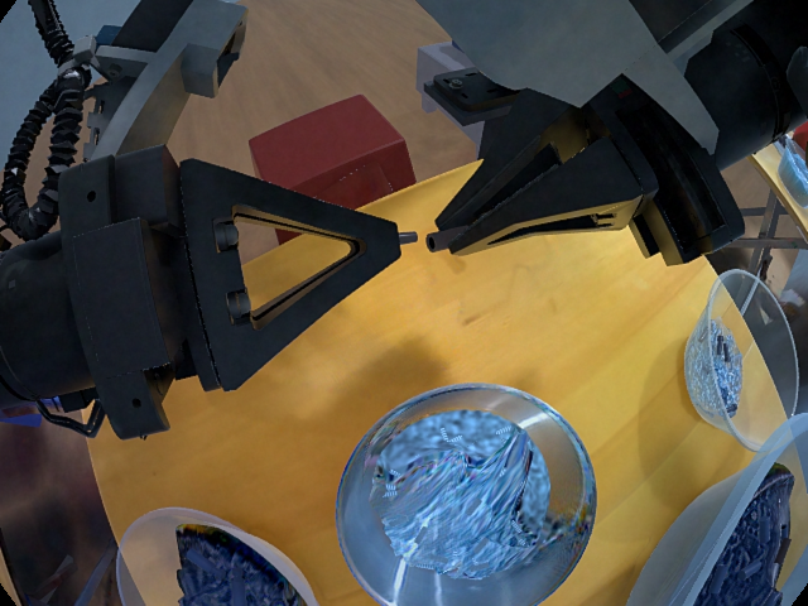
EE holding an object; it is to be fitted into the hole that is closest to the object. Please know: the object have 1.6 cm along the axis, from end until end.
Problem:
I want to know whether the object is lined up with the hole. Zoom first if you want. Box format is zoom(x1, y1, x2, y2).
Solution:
zoom(330, 160, 460, 290)
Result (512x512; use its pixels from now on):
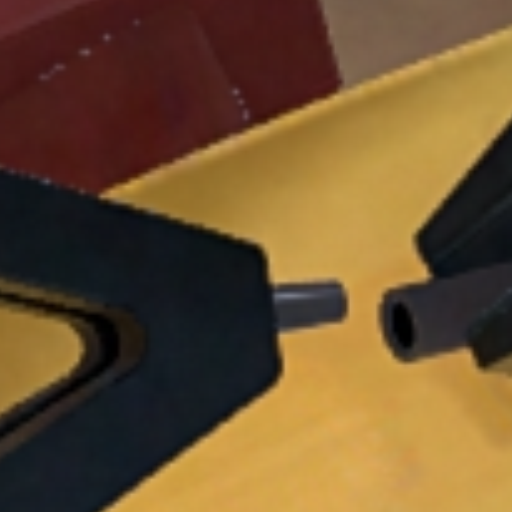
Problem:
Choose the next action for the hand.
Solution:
Swing the object's rear end 5° toward the bottom of the picture, pivoting on its leading end. Shift the object 4 mm toward the bottom of the picture. Then slide it straight in.
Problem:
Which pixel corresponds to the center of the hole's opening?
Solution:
[400, 326]
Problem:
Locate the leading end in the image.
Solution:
[338, 301]
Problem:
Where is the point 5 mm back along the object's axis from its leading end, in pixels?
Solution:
[295, 306]
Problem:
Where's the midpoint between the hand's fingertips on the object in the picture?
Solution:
[243, 313]
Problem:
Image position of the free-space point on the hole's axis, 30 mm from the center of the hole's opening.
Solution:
[139, 391]
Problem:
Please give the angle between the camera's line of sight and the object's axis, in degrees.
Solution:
64°
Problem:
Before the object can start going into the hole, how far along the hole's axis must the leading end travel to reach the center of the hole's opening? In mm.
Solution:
6 mm
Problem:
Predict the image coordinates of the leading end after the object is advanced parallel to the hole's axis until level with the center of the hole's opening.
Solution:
[391, 289]
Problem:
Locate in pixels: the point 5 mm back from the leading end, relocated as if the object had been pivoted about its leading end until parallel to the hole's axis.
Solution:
[295, 310]
